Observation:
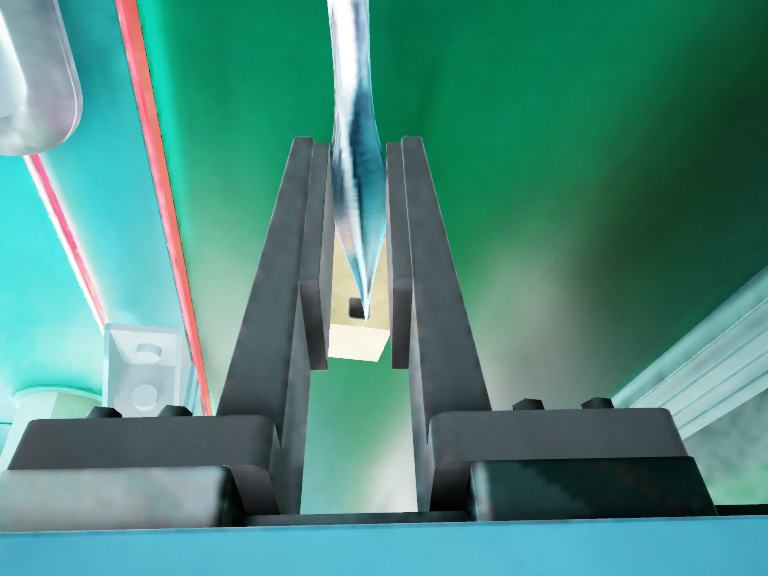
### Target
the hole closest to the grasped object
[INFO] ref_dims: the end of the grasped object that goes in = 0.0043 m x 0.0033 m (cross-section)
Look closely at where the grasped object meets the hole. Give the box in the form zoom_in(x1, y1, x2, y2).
zoom_in(290, 240, 440, 390)
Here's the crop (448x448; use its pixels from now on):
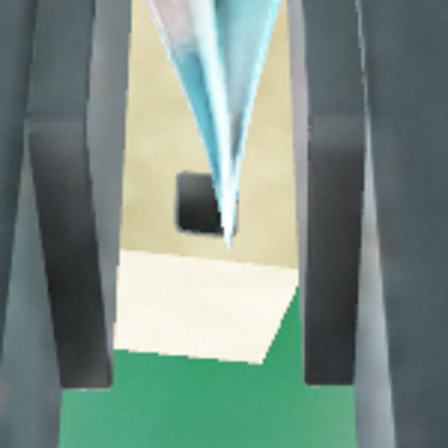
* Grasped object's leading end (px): (227, 235)
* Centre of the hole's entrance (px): (206, 204)
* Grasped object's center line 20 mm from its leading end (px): (220, 122)
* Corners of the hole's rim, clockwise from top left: (179, 173), (235, 179), (234, 236), (176, 230)
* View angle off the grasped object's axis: 31°
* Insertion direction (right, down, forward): [-0.21, 0.55, 0.81]
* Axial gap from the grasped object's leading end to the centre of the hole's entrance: 7.8 mm
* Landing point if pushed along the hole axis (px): (212, 273)
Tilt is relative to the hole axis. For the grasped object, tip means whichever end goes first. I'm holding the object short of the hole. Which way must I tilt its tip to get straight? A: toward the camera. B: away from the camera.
A
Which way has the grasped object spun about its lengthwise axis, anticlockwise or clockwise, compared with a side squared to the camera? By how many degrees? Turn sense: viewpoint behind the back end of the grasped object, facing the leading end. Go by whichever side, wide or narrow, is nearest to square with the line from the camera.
8° anticlockwise
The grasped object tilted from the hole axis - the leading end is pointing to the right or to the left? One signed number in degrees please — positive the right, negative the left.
12
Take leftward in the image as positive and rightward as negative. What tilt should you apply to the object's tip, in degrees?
12°
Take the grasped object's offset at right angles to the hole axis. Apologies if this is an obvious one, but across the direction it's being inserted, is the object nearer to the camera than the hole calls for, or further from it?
nearer
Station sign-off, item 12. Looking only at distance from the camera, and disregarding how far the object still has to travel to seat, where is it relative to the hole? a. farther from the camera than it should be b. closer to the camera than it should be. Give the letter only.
b
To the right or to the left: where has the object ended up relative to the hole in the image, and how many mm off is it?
To the right, 3.0 mm
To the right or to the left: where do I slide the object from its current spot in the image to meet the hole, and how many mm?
To the left, 3.0 mm
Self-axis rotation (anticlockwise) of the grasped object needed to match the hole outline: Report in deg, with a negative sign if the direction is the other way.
-11
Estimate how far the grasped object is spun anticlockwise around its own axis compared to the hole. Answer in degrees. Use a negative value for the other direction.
11
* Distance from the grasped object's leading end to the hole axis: 8.3 mm
